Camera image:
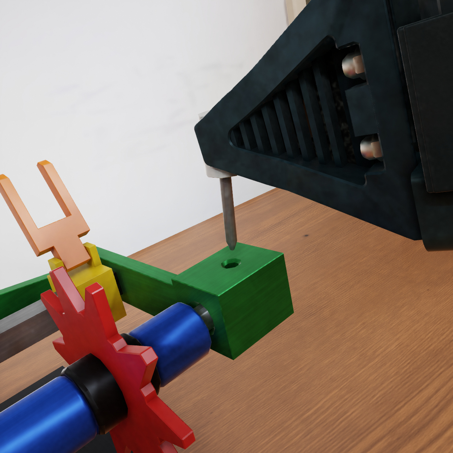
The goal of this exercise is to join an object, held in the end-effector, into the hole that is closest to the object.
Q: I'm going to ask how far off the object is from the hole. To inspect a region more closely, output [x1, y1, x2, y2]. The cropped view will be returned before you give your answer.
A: [180, 180, 320, 320]
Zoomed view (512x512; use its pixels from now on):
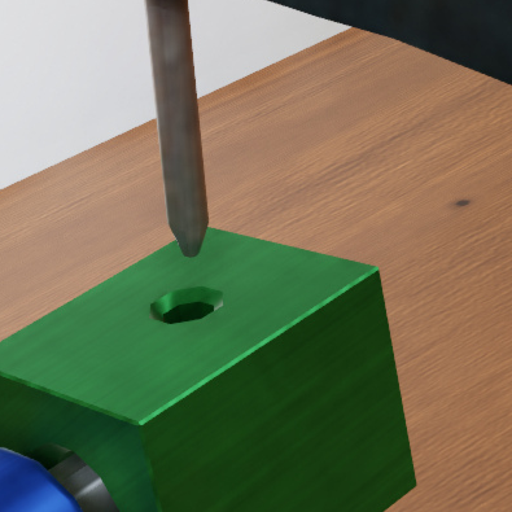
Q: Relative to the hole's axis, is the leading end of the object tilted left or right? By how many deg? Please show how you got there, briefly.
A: Leading end at (191, 255)
20 mm back along its center line: (174, 82)
If it were straight, that would be at (154, 83)
The difference has a component of 19.8 px right
At about 9.63 px/mm, that's 19.8 / 9.63 = 2.1 mm
Its top leans asin(2.1 / 20) = 6° that way, so its leading end points left
So: left, 6°
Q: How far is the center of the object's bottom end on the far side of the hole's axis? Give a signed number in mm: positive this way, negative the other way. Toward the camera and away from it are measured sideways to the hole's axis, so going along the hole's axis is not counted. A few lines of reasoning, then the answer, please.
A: Leading end at (191, 255), hole at (186, 304)
Gap along the axis ≈ 4.5 mm
Pushed straight in, it lands at (199, 292)
Its miss has a component of 9.4 px away from the camera
Scale that way ≈ 3.97 px/mm
Offset = 9.4 / 3.97 = 2.4 mm
So: 2.4
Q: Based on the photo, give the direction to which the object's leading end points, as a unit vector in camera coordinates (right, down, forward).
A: [0.09, 0.92, 0.39]
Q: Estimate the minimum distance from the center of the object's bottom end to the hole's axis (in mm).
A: 2.9 mm
